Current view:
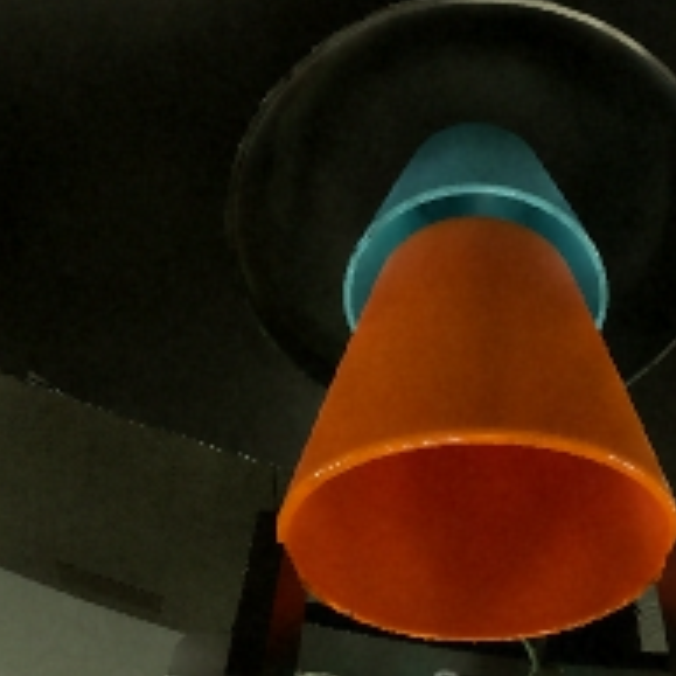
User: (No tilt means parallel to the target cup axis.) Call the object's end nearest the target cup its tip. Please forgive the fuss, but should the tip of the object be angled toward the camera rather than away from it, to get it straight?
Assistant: No

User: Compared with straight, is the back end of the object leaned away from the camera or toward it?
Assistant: Away from the camera

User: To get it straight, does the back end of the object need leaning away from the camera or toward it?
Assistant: Toward the camera

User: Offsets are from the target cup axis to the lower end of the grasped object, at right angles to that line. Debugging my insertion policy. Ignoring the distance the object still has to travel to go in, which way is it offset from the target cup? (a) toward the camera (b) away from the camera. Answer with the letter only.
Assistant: a

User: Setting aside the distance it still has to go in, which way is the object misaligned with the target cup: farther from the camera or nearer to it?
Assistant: Nearer
